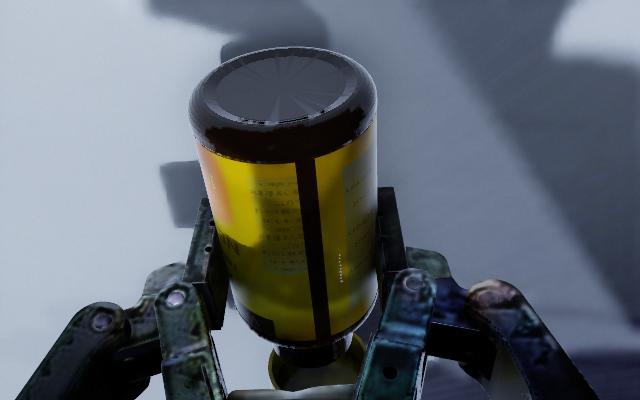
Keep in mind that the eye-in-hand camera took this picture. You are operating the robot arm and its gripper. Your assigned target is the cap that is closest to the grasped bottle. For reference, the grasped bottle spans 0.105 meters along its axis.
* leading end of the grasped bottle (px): (311, 333)
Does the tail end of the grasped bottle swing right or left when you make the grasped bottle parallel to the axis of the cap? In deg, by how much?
left, 1 degree
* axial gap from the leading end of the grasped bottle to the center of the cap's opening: 17.1 mm
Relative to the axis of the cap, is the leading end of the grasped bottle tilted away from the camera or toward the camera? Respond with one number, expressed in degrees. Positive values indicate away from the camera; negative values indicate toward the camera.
2
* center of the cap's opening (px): (318, 361)
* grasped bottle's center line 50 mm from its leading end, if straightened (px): (296, 233)
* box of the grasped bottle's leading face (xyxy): [271, 301, 352, 368]
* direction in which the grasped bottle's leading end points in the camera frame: [0.07, 0.77, 0.64]
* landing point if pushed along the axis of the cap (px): (316, 361)
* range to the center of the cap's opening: 23.7 cm
